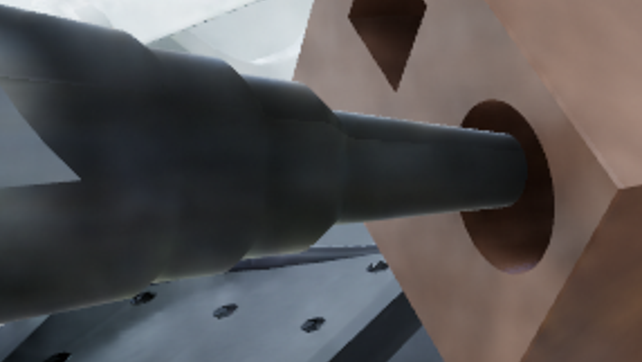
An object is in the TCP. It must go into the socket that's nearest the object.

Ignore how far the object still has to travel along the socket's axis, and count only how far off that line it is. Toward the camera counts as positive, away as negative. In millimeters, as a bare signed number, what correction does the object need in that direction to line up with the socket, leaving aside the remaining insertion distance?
-6.0
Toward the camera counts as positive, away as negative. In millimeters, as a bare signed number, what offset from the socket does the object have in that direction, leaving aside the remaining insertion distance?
6.0
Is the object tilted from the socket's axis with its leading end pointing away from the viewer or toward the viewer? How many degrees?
5° away
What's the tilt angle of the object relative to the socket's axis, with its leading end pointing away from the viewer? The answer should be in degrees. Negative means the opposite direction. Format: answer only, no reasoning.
5
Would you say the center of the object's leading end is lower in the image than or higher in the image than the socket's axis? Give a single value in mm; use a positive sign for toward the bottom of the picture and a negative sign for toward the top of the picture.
-2.4
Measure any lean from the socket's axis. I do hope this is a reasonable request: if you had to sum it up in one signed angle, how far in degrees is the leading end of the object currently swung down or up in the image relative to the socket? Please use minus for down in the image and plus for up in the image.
-8°
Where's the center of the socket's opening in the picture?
[501, 188]
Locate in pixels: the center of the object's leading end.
[503, 170]
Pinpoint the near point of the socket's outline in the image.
[552, 180]
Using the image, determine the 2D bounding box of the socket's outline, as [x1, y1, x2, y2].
[453, 99, 554, 274]
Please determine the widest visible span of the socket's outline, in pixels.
177
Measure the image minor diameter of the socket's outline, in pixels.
97
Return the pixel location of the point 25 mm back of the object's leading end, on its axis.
[334, 168]
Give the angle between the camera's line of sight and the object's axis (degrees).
53
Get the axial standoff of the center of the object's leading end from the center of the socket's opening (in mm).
2.9
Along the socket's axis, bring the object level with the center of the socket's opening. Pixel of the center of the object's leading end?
[521, 167]
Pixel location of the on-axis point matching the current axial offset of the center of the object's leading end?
[483, 191]
